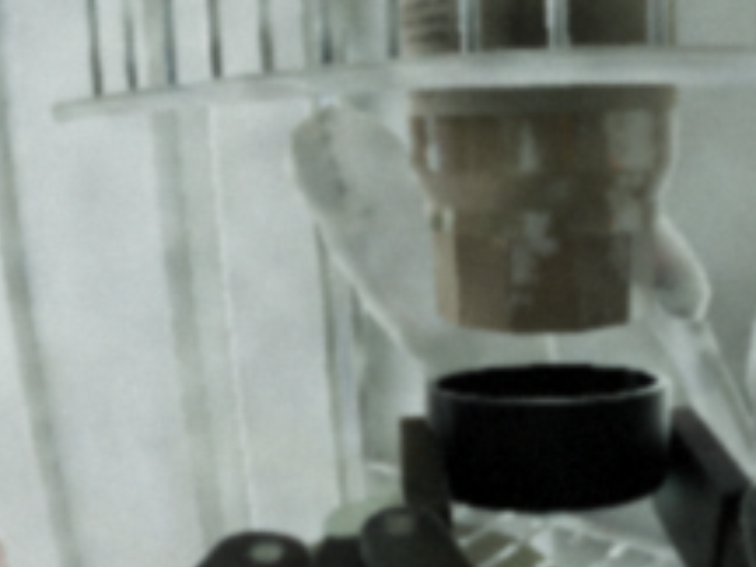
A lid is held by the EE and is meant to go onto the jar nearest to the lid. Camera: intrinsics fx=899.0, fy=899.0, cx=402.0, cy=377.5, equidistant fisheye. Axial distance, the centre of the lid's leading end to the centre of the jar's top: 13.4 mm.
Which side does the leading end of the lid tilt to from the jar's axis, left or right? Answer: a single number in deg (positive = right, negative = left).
0

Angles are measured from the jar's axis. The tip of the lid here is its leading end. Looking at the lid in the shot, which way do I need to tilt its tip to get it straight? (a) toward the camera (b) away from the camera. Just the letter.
a

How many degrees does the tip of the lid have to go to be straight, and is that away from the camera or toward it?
11°, toward the camera

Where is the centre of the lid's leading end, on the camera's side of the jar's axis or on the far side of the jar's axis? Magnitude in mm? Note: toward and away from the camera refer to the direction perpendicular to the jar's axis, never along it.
Can't tell exactly from this view: somewhere between 9 mm to the camera's side and 2 mm to the far side. I'd look again from closer, or from another side.

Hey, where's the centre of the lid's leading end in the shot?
(547, 380)

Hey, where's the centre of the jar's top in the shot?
(545, 305)

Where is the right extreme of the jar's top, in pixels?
(653, 303)

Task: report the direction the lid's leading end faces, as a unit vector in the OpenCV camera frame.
[-0.04, -0.99, -0.15]

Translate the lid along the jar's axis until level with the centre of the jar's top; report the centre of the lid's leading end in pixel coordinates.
(546, 308)

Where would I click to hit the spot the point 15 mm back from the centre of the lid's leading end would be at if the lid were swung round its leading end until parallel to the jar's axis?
(547, 455)
